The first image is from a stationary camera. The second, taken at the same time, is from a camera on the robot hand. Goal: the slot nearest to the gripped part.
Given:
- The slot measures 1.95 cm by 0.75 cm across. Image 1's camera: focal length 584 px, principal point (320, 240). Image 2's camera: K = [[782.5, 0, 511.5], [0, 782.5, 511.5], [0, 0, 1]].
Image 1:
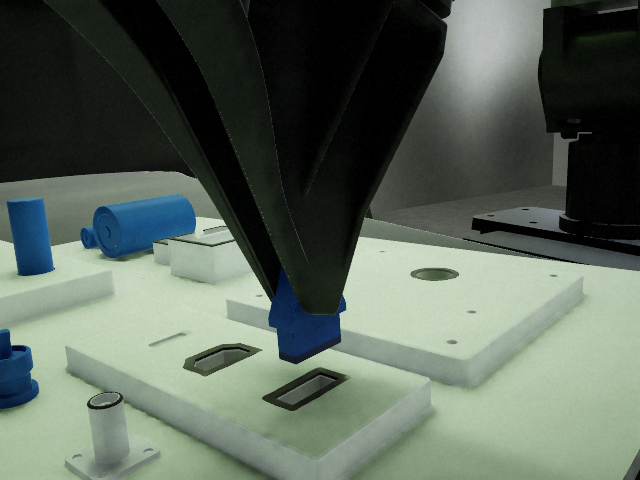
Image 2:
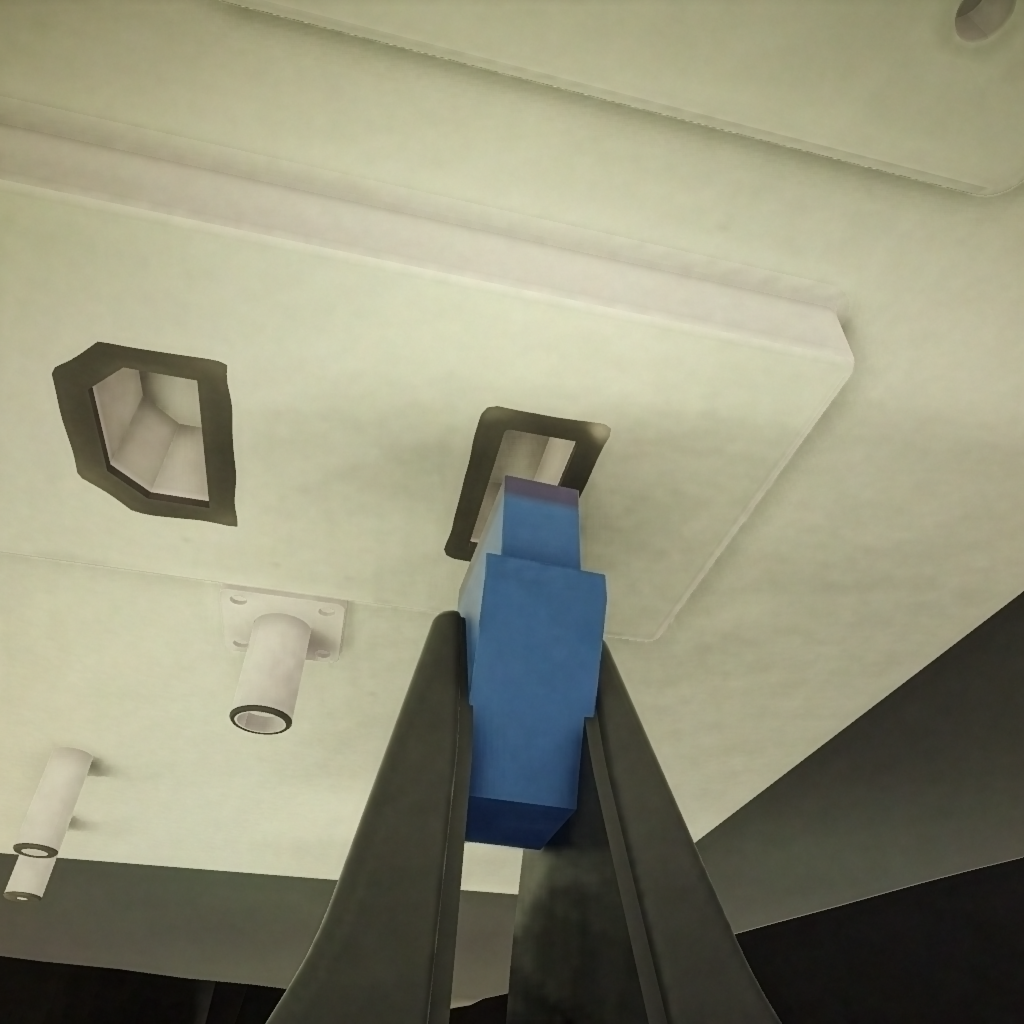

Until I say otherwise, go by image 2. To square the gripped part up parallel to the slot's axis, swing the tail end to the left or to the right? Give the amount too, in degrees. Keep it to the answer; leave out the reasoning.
Right, 0.9°
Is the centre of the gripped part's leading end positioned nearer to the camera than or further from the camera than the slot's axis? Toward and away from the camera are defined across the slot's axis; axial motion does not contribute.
Nearer
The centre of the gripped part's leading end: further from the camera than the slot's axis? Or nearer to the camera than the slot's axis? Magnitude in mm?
Nearer, 4.2 mm
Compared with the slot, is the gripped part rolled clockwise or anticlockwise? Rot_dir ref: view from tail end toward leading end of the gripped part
Clockwise
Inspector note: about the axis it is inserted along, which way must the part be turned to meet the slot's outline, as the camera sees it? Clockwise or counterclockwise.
counterclockwise
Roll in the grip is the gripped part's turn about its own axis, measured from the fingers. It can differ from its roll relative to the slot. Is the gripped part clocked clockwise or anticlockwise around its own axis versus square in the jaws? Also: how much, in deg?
Clockwise, 2.3°
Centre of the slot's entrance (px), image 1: (307, 387)
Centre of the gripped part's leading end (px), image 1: (311, 350)
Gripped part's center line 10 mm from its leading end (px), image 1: (308, 316)
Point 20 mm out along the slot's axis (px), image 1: (303, 318)
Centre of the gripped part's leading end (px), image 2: (513, 544)
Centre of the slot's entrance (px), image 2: (518, 499)
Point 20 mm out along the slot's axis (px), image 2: (516, 668)
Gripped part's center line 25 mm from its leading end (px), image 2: (503, 814)
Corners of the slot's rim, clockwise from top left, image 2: (505, 428), (580, 441), (530, 557), (466, 547)
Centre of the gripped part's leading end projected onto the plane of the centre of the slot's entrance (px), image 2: (515, 472)
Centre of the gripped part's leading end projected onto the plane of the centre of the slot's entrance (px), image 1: (312, 381)
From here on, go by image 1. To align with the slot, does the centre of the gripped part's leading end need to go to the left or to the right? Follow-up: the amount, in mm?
Left, 1.7 mm
